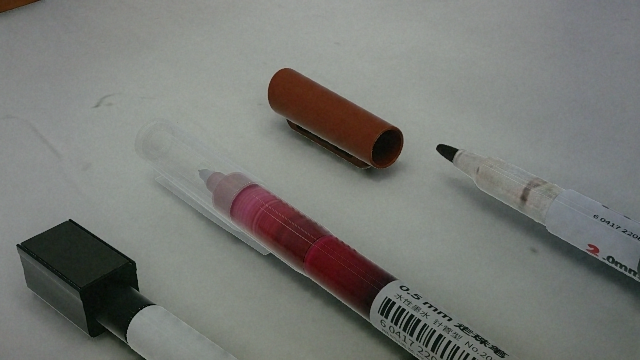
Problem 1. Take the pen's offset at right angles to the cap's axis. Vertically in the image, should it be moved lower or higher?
Lower

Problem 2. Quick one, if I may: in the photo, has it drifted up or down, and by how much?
Up, 6.0 mm

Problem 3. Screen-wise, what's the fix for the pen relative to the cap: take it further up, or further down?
Take it further down on the screen.

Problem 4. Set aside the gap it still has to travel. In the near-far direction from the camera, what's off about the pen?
It's too far from the camera.

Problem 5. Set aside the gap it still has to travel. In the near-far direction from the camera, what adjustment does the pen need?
Move it nearer the camera.
